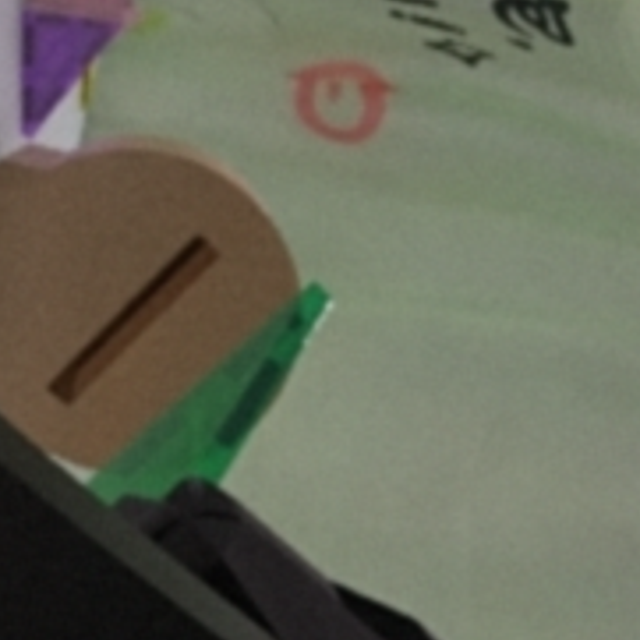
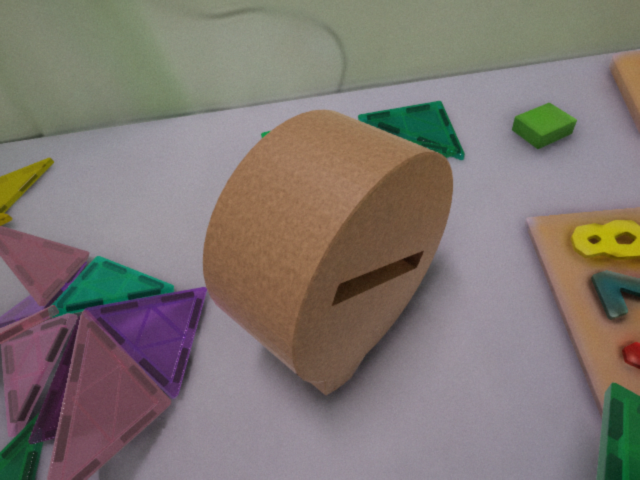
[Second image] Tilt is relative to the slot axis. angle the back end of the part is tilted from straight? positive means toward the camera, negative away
-3°
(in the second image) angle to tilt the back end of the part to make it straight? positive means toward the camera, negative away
+3°
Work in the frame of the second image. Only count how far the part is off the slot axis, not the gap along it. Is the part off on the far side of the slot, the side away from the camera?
No
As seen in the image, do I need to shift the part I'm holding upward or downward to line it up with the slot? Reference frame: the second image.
upward
